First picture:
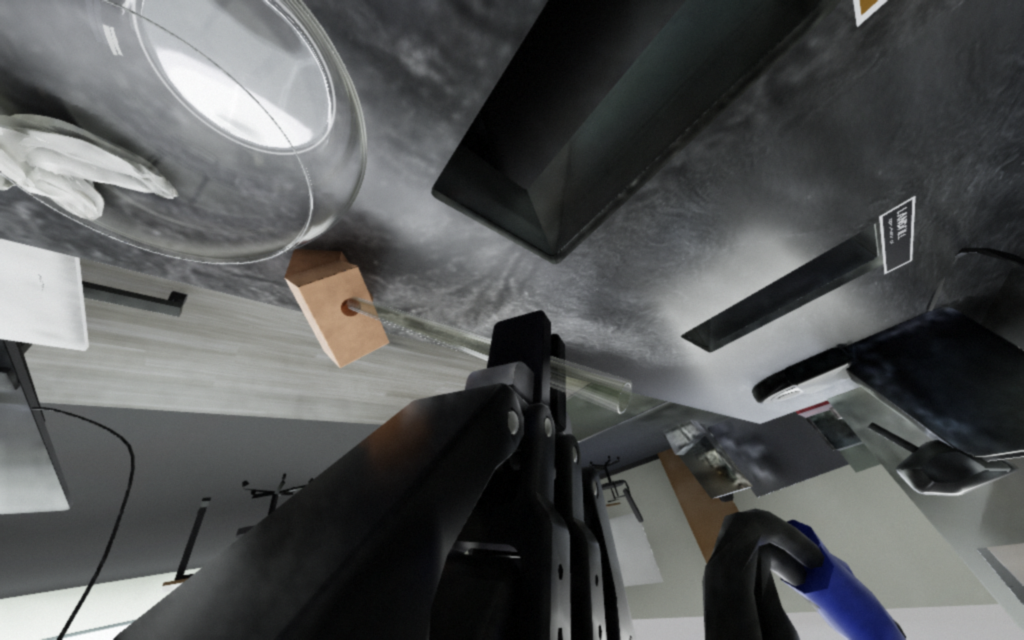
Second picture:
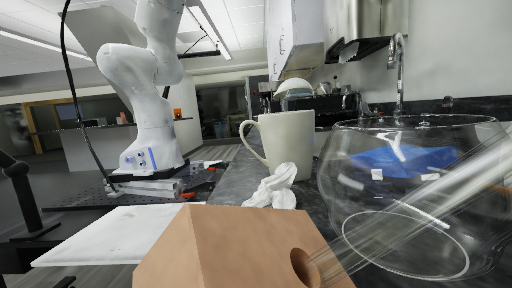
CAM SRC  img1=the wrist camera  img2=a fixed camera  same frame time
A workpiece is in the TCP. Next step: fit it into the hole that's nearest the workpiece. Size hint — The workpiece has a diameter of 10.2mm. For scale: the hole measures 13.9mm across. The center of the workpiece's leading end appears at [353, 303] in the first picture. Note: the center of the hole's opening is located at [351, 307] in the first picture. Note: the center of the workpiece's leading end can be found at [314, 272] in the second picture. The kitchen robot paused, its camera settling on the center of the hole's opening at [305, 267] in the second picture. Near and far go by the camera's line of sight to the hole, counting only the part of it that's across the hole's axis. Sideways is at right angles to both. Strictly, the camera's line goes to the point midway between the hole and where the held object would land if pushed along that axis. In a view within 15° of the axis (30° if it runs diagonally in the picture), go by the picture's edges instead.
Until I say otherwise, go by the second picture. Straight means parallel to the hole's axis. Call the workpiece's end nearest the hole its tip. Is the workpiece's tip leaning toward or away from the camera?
It's leaning toward the camera.
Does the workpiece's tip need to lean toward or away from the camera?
It needs to lean away from the camera.
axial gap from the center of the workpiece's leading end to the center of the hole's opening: 1 mm
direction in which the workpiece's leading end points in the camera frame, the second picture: [-0.65, 0.68, 0.33]
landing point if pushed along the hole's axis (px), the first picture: [353, 303]
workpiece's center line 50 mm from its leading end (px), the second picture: [456, 186]
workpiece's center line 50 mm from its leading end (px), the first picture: [383, 313]
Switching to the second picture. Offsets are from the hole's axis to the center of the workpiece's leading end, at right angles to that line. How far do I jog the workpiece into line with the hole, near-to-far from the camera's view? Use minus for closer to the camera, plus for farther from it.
-2 mm
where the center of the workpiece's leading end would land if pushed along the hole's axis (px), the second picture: [313, 274]
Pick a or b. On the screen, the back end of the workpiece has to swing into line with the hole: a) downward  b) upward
b
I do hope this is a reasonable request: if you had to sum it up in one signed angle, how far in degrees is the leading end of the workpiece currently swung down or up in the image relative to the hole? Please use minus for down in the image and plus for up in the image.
+3.1°
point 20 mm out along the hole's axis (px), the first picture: [361, 313]
